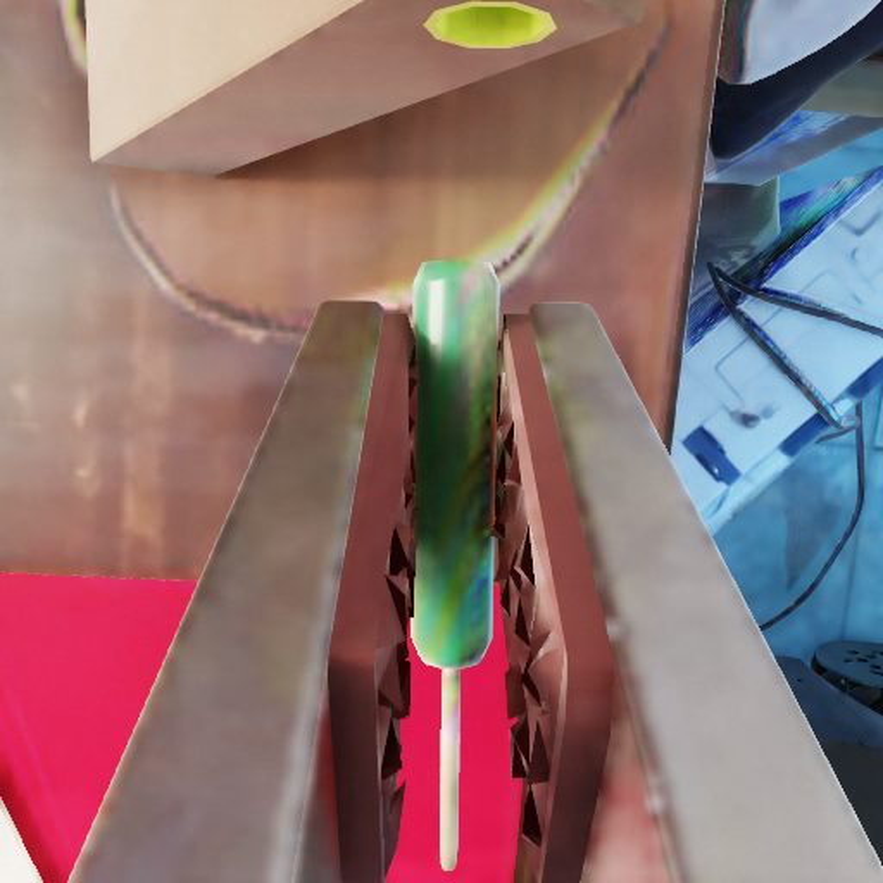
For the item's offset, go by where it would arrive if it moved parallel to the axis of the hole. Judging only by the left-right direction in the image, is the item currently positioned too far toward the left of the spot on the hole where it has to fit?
Yes
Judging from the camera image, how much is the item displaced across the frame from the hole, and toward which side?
2 mm toward the left
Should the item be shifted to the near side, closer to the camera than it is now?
No
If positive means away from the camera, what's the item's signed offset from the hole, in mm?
-2 mm
